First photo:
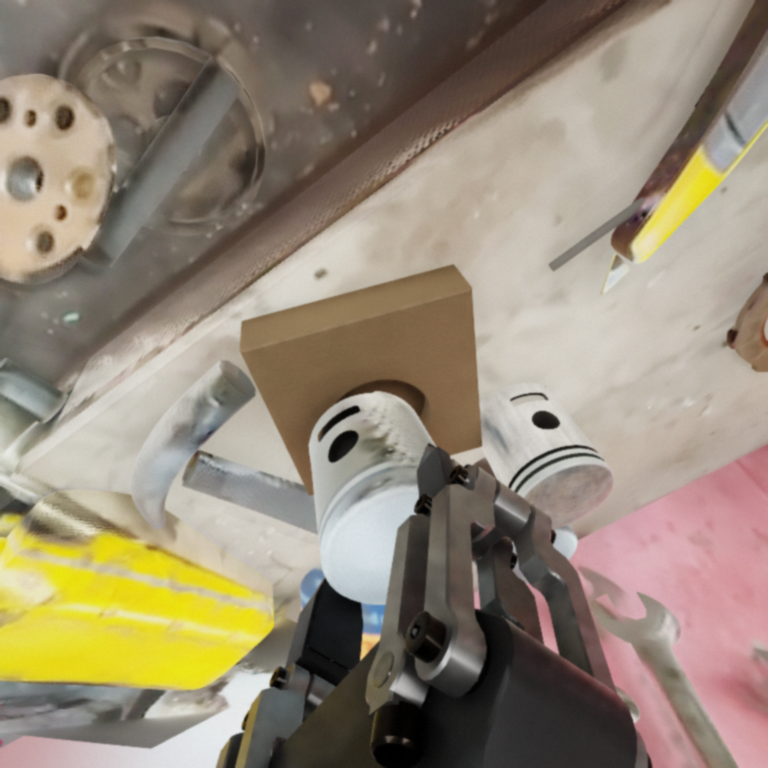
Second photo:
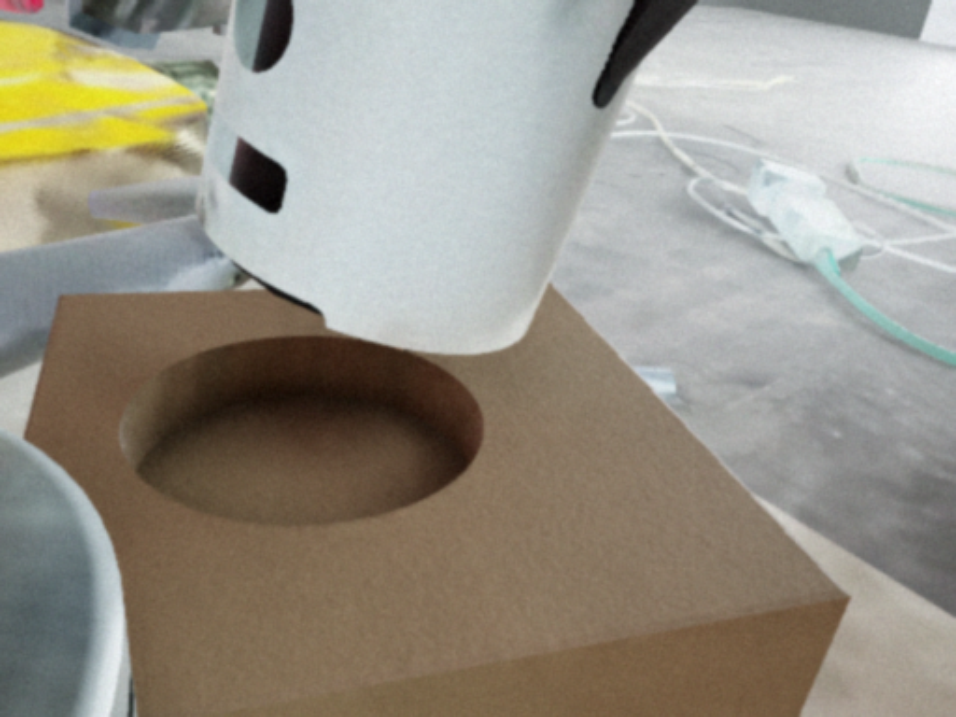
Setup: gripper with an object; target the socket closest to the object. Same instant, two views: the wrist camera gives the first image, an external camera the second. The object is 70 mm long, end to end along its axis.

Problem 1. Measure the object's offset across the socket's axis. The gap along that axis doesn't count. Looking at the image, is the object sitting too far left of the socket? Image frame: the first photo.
Yes
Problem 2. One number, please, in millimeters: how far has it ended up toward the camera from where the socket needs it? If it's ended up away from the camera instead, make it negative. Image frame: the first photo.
+11 mm
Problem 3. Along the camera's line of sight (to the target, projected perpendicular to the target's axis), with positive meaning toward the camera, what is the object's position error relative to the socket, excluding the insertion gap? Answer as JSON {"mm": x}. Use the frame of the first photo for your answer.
{"mm": 11}
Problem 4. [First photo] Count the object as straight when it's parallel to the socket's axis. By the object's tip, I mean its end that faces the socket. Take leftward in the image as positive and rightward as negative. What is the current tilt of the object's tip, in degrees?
3°
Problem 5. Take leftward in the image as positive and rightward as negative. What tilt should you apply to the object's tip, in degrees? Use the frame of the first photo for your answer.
-3°
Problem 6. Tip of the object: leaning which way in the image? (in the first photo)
Left
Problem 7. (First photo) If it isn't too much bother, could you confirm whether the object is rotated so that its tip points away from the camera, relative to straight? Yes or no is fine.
Yes
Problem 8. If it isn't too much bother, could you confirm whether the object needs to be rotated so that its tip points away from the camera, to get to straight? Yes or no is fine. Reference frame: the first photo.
No
